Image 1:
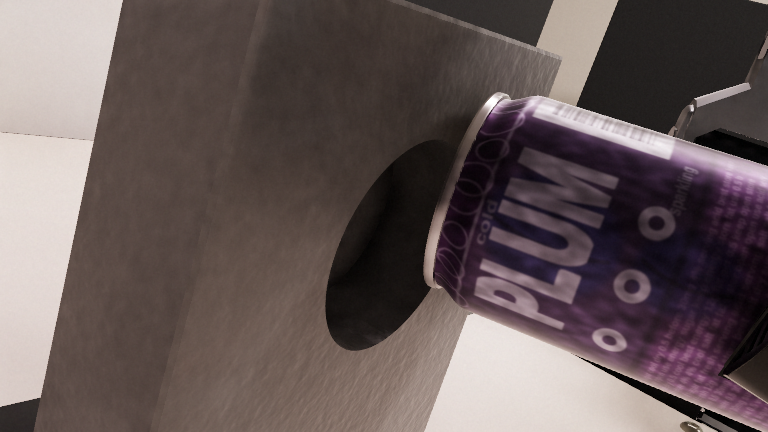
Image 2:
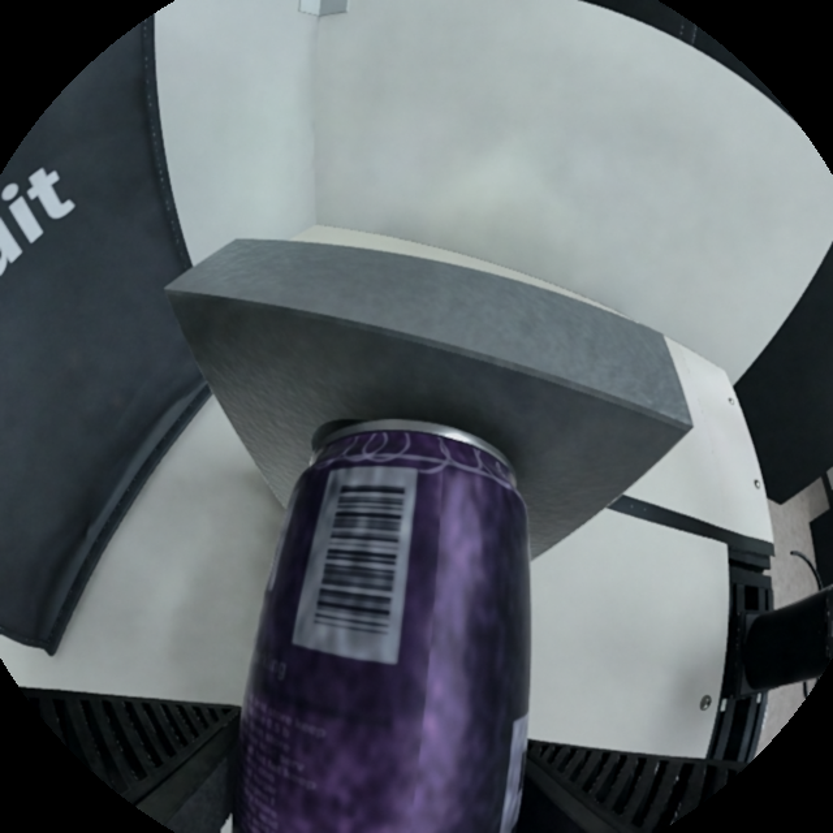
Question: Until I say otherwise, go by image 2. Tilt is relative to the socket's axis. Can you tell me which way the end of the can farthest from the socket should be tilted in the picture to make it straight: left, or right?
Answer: Left

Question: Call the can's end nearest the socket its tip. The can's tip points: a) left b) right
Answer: a

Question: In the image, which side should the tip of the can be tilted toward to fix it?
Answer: Right

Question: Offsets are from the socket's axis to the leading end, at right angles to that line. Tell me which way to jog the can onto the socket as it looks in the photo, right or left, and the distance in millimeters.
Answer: Left, 4.7 millimeters

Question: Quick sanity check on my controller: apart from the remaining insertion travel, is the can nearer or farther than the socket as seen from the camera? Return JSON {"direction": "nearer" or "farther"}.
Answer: {"direction": "nearer"}

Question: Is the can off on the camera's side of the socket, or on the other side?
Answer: the camera's side

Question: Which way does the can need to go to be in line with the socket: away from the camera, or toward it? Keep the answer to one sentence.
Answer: It needs to go away from the camera.

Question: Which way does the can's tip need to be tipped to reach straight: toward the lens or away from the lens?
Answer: Toward the lens, by 4°.

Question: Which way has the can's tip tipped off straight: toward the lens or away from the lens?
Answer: Away from the lens, by 4°.

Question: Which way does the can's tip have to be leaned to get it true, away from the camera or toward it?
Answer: Toward
